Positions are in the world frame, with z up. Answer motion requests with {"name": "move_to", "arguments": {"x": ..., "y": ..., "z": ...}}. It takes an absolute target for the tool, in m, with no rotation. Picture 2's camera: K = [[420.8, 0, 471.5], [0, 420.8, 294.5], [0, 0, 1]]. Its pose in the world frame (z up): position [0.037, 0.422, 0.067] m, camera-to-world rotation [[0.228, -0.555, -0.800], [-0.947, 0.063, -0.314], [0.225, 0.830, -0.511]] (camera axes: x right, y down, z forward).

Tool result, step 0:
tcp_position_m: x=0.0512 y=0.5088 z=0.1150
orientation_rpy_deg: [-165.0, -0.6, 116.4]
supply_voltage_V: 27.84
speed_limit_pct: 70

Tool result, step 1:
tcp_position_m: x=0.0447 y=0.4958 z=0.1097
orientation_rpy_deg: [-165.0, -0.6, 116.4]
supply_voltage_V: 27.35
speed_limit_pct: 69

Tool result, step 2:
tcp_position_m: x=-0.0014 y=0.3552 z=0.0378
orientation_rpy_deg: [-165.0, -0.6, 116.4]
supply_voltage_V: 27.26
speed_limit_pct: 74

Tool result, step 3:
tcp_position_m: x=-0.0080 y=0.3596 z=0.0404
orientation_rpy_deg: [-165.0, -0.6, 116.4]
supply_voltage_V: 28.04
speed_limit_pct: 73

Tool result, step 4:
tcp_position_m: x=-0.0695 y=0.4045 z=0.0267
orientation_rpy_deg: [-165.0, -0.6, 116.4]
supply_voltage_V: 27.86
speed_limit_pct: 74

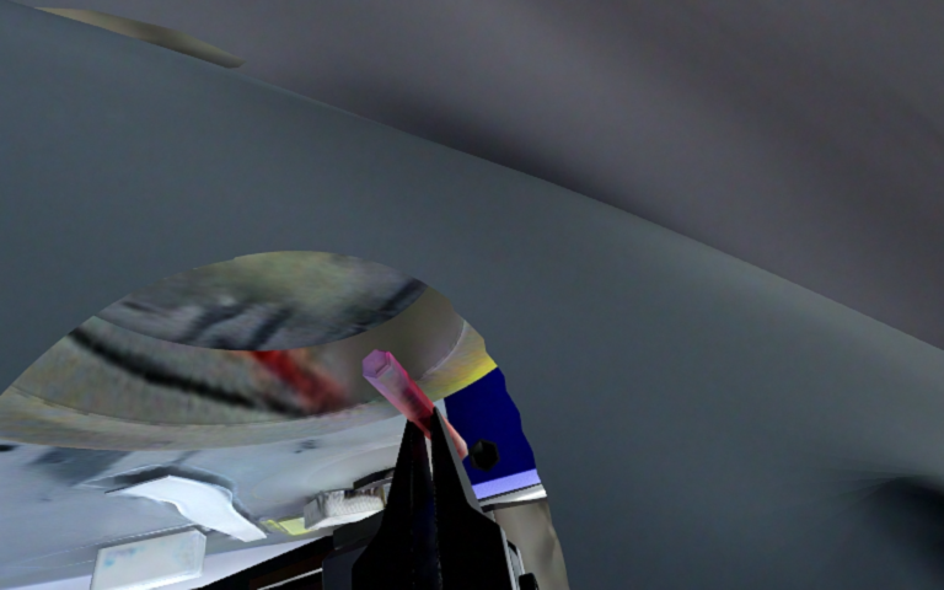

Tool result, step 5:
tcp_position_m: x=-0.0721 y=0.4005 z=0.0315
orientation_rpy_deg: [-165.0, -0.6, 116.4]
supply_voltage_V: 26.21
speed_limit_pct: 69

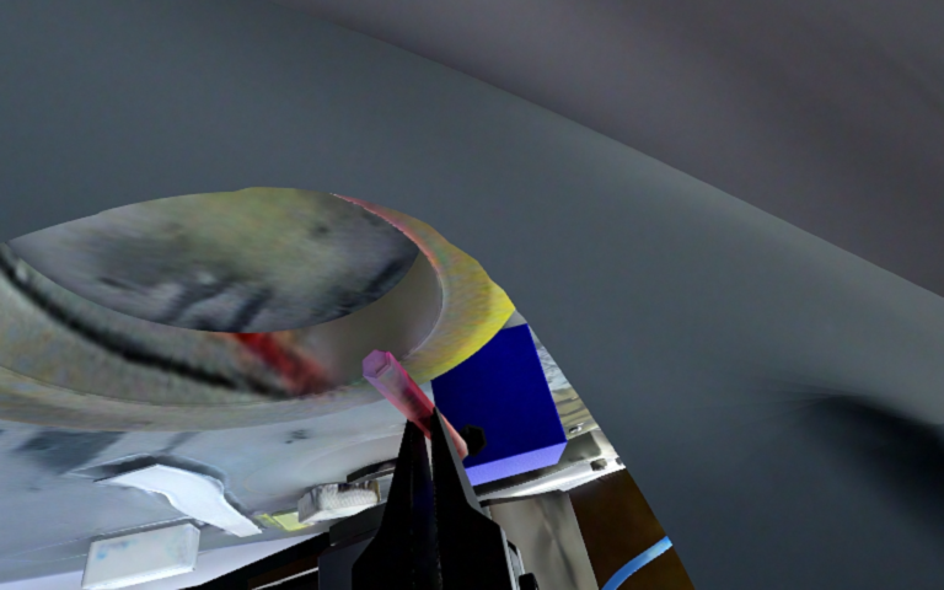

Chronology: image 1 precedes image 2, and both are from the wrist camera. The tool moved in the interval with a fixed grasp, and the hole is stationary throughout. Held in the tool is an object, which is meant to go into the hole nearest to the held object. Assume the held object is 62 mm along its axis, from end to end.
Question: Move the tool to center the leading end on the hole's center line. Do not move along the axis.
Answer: {"name": "move_to", "arguments": {"x": -0.0706, "y": 0.3963, "z": 0.0284}}
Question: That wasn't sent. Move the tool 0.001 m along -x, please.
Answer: {"name": "move_to", "arguments": {"x": -0.0731, "y": 0.4005, "z": 0.0315}}
